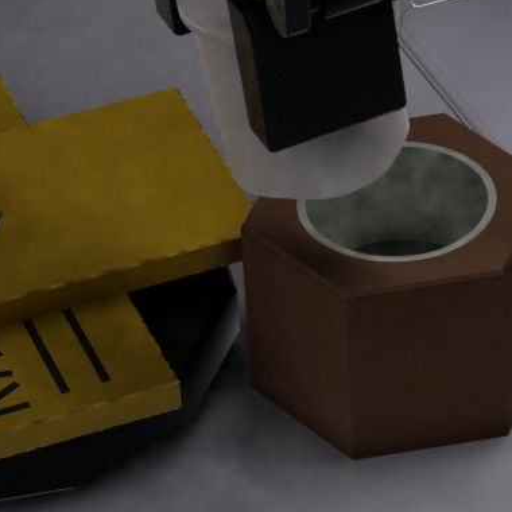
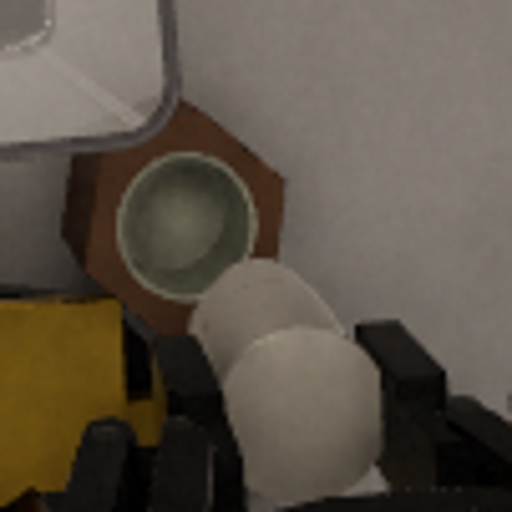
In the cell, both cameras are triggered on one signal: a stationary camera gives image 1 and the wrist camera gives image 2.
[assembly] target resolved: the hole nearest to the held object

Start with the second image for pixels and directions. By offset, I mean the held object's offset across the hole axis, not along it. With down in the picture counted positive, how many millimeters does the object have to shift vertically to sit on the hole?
-12.6 mm
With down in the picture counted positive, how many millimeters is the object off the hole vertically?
12.6 mm
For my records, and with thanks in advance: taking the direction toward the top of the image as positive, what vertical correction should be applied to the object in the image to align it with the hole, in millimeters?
+12.6 mm
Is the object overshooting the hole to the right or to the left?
right
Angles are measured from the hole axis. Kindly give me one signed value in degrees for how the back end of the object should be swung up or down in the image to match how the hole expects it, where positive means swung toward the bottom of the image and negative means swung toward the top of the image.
-8°
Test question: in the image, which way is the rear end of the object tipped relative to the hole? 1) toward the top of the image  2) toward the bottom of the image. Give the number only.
2
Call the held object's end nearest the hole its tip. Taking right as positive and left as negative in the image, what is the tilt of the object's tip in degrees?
4°
